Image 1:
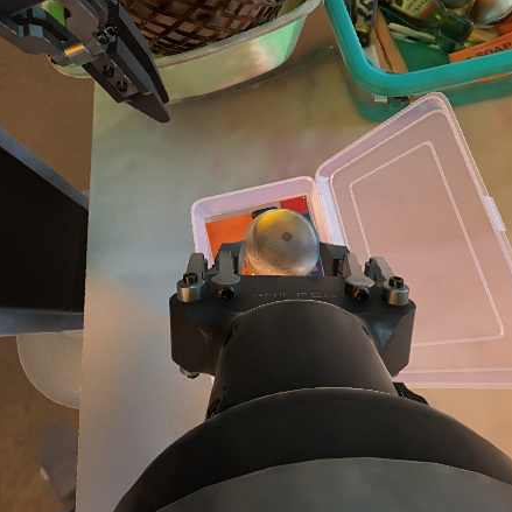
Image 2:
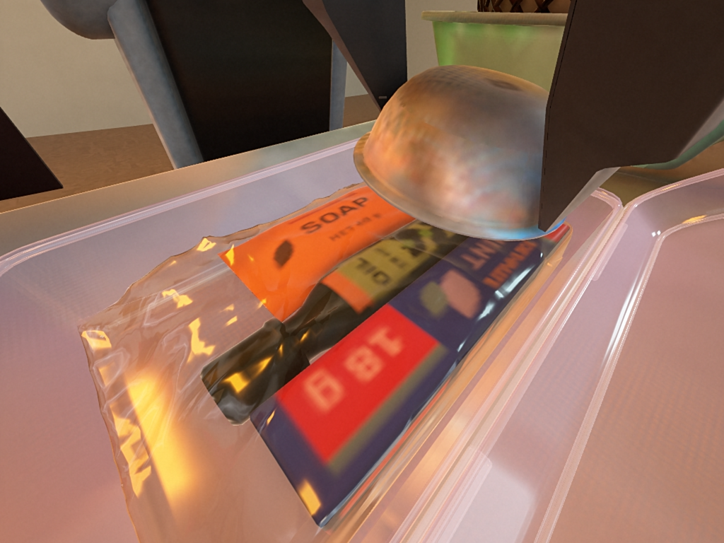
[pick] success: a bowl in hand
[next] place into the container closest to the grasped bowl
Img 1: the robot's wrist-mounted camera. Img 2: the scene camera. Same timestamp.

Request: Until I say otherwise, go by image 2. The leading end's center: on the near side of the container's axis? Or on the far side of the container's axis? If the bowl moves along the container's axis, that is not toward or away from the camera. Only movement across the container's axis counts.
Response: far side
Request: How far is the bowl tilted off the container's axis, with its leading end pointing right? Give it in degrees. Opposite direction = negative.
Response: -8
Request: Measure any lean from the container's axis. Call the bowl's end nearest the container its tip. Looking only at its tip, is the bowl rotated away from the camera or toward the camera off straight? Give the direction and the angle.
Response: Away from the camera, 3°
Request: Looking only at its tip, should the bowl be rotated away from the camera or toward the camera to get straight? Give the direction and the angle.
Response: Toward the camera, 3°
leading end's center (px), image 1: (281, 244)
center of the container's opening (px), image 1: (269, 282)
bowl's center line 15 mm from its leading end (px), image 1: (282, 238)
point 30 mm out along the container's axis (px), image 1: (263, 277)
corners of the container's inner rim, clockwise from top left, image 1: (191, 202), (311, 175), (363, 379), (217, 408)
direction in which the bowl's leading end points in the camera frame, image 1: [-0.04, 0.34, 0.94]
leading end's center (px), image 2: (457, 169)
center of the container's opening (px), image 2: (356, 223)
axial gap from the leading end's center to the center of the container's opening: 14.3 mm
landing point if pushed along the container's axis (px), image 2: (446, 214)
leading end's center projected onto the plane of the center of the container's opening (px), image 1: (282, 248)
